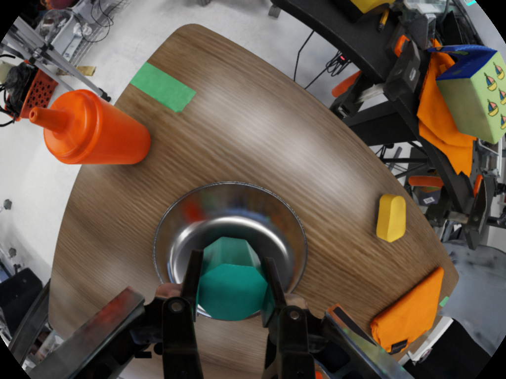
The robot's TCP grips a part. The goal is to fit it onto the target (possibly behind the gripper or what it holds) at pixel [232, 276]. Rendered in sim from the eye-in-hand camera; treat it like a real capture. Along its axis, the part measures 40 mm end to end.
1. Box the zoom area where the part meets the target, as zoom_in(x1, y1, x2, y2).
zoom_in(100, 130, 320, 350)
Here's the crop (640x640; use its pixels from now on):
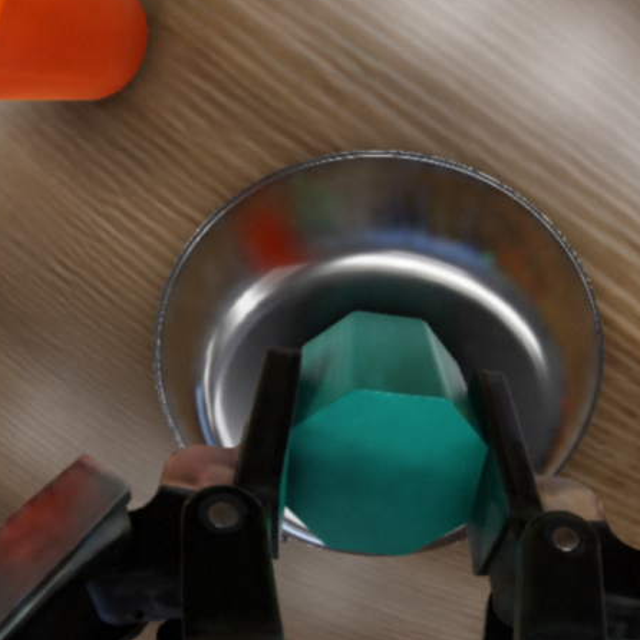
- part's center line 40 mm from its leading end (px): [385, 480]
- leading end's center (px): [376, 384]
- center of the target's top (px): [383, 425]
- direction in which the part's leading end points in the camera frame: [-0.14, -0.10, 0.98]
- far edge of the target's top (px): [392, 553]
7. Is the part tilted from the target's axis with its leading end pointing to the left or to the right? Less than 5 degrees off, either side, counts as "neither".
neither
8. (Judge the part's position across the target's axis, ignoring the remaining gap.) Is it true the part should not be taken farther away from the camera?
No
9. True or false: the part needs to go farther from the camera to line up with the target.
True
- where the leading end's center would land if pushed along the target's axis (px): [376, 379]
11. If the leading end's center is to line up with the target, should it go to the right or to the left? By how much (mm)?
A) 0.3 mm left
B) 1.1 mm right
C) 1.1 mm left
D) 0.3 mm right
B
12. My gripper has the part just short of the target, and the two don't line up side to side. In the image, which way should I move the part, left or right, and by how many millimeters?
Right, 1.1 mm
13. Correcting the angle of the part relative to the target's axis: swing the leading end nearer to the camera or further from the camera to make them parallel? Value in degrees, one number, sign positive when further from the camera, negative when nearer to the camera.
0
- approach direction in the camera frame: [-0.13, -0.10, 0.99]
